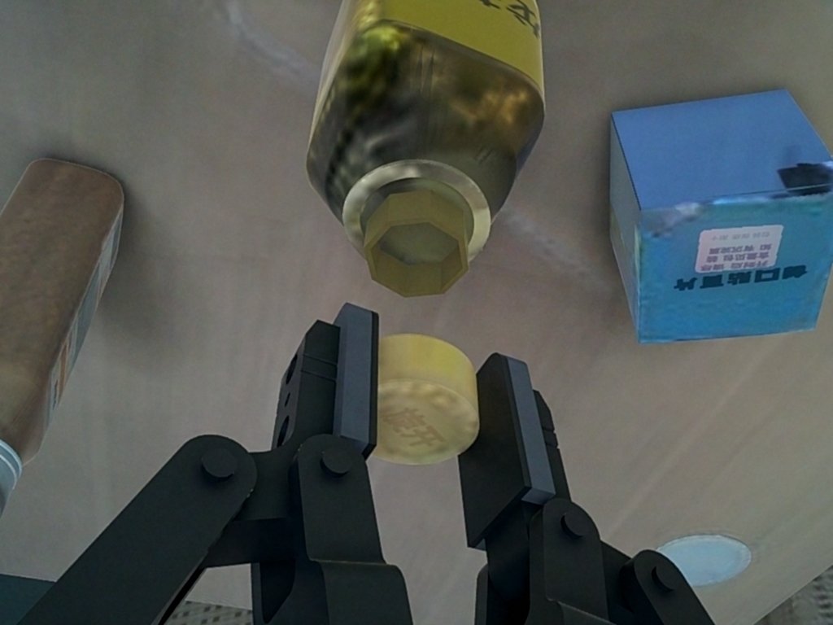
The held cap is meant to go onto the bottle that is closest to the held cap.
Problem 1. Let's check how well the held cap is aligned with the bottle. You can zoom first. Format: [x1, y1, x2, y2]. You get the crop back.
[190, 120, 530, 460]
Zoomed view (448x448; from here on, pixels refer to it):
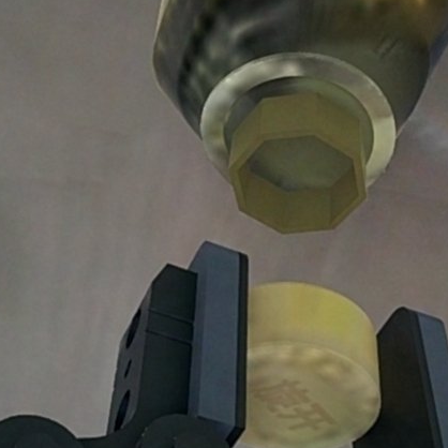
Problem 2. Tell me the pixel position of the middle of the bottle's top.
(298, 183)
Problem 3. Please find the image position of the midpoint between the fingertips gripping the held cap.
(301, 343)
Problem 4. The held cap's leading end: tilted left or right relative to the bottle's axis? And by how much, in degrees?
0°
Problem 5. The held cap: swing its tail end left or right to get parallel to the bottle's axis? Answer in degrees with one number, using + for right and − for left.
0
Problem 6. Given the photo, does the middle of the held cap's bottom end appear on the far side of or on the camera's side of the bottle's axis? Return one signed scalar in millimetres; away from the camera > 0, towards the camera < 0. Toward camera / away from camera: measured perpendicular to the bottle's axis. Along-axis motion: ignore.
14.9
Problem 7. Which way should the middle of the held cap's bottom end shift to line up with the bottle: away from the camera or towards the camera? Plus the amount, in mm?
Towards, 14.9 mm
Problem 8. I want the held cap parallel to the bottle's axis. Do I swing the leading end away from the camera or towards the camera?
Away
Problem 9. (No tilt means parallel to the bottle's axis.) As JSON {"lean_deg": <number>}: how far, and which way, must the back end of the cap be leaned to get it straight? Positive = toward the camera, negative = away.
{"lean_deg": 2}
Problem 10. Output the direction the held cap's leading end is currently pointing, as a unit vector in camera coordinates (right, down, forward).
[0.03, -0.71, 0.70]
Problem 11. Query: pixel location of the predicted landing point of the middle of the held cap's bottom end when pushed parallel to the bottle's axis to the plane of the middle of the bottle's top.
(292, 245)
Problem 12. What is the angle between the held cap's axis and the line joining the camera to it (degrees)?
50°
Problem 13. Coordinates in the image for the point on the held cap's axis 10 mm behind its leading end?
(286, 384)
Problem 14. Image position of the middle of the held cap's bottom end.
(288, 337)
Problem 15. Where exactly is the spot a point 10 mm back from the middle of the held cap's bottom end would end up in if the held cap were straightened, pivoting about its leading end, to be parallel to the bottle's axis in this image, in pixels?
(285, 383)
